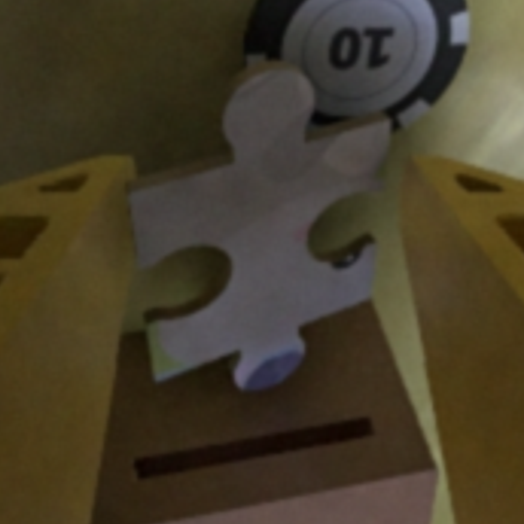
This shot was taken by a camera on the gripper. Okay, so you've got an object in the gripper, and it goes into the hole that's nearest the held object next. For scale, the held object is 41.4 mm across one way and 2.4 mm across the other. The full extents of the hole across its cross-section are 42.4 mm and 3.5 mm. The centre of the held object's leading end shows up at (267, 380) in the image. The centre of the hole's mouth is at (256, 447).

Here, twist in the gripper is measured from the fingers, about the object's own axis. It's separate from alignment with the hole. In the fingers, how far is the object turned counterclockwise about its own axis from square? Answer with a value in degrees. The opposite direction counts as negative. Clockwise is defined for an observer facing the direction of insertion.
22
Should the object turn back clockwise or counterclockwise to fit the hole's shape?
clockwise
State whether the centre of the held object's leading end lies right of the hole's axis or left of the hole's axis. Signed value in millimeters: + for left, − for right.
-2.5
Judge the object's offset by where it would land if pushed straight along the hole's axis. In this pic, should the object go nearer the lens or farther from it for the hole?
Nearer
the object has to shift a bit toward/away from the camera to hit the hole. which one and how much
toward, 10.6 mm
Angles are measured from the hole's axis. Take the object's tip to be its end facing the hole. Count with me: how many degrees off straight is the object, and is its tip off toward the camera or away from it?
3 degrees, away from the camera.
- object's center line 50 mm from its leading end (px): (266, 180)
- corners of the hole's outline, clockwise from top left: (133, 459), (369, 416), (375, 435), (133, 481)
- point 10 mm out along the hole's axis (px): (254, 410)
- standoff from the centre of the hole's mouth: 2.4 mm
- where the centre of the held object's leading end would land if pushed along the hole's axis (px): (267, 388)
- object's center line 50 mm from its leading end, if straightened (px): (262, 167)
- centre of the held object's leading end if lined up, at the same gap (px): (255, 438)
